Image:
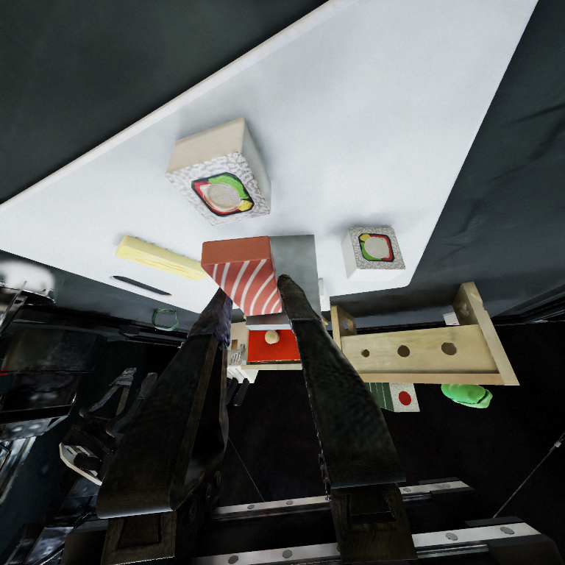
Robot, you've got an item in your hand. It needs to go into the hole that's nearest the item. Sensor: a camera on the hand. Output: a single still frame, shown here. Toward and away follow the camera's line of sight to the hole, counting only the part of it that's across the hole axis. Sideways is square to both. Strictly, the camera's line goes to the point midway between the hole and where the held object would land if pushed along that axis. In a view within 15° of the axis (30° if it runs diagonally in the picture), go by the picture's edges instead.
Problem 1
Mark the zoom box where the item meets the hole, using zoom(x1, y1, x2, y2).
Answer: zoom(190, 240, 310, 360)
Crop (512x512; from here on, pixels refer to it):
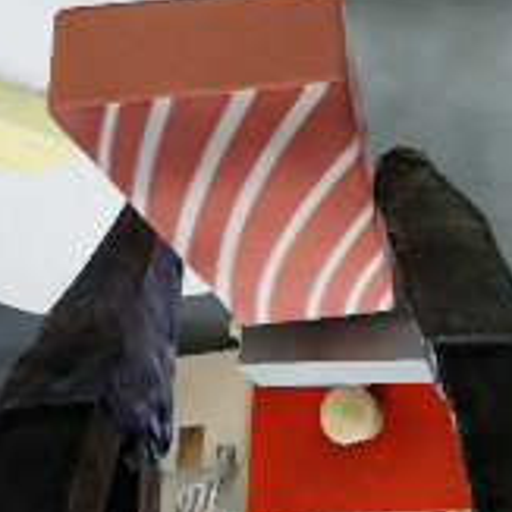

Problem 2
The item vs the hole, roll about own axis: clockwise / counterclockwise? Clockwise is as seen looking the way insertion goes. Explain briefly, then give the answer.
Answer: Across its leading end, its midline runs from (241,295) to (392,279)
Matched to the hole, that would run from (241,289) to (392,285)
So it's rolled about 5° counterclockwise
So: counterclockwise

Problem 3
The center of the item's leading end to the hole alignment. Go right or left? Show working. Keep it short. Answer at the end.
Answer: Leading end at (316,287), hole at (373,284)
Gap along the axis ≈ 2.1 mm
Pushed straight in, it lands at (318,290)
Its miss has a component of 53.8 px left
Scale that way ≈ 6.02 px/mm
Offset = 53.8 / 6.02 = 8.9 mm
So: right

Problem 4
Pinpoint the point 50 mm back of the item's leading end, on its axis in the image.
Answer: (256,163)

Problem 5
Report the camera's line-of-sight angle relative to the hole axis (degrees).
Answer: 17°

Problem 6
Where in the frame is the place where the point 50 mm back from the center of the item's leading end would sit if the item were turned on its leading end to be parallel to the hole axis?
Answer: (252,161)

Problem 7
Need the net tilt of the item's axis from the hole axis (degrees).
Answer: 1°
